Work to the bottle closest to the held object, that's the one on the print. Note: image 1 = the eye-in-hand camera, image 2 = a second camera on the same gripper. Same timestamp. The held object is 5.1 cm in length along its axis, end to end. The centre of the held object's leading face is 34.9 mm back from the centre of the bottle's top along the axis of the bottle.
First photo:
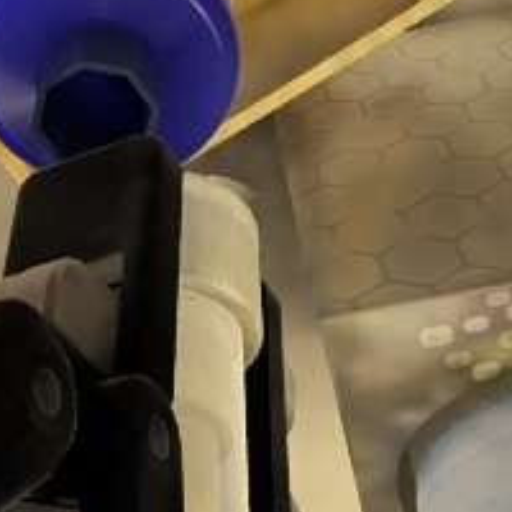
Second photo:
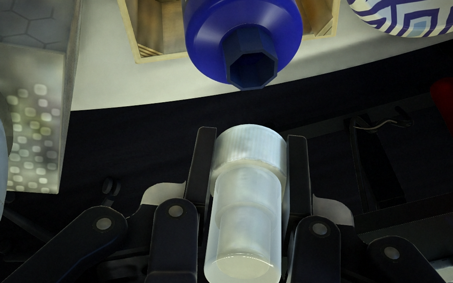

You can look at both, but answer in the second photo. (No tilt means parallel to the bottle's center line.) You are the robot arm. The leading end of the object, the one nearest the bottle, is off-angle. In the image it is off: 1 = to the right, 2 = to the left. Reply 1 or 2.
1

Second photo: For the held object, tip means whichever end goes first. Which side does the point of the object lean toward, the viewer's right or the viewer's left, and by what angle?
The viewer's right, 10°

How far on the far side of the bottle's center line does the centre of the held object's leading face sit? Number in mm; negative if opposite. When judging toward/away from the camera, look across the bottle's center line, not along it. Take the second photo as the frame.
7.6

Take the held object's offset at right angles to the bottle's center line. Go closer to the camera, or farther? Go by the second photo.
Closer.

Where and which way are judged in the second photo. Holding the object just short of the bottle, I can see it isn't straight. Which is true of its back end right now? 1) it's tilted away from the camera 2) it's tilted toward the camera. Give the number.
2

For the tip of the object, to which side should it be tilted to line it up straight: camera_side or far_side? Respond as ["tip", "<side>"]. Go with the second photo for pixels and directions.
["tip", "camera_side"]

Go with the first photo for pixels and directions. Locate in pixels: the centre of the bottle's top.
(95,119)

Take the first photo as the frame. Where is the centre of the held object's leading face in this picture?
(157,238)

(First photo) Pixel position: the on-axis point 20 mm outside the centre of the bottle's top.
(88,181)

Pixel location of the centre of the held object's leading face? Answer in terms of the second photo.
(250,153)

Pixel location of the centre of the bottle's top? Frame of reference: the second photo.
(252,70)

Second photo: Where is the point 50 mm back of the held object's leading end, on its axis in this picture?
(242,273)

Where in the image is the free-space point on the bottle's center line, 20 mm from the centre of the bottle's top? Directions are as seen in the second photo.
(260,106)

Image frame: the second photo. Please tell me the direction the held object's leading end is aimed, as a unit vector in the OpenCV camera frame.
[0.09, -0.65, 0.75]

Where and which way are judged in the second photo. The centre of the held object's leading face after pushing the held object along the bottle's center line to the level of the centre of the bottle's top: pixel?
(237,88)

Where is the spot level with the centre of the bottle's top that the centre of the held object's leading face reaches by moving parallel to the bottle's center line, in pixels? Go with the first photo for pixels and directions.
(158,120)
